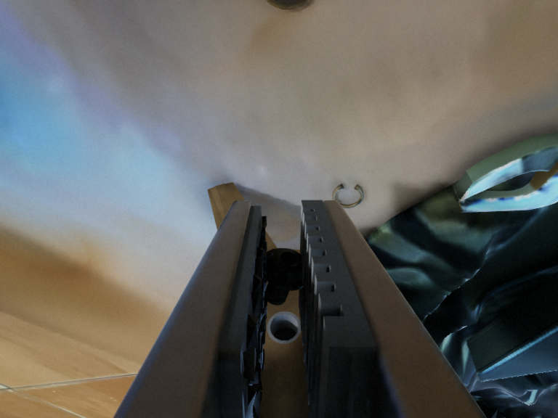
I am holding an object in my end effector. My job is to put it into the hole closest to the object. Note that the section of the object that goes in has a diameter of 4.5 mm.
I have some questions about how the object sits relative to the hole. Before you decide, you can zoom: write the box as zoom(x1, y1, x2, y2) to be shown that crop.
zoom(190, 230, 370, 410)
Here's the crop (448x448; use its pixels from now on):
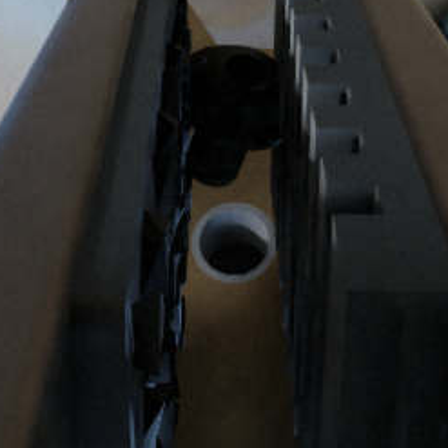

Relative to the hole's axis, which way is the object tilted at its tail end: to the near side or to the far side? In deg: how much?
far side, 5°

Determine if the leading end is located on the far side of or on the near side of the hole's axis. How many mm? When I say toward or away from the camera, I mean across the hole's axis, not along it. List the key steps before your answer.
Leading end at (210, 167), hole at (234, 241)
Gap along the axis ≈ 15.9 mm
Pushed straight in, it lands at (222, 258)
Its miss has a component of 16.0 px to the near side
Scale that way ≈ 9.82 px/mm
Offset = 16.0 / 9.82 = 1.6 mm
So: near side, 1.6 mm

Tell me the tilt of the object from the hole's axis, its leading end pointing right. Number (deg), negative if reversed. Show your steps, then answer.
Leading end at (210, 167)
10 mm back along its center line: (243, 84)
If it were straight, that would be at (201, 92)
The difference has a component of 42.3 px right
At about 13.38 px/mm, that's 42.3 / 13.38 = 3.2 mm
Its tail end leans asin(3.2 / 10) = 19° that way, so its leading end points left
So: -19

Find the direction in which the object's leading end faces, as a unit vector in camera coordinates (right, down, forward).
[-0.25, 0.78, 0.58]

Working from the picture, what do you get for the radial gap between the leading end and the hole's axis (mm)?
2.1 mm
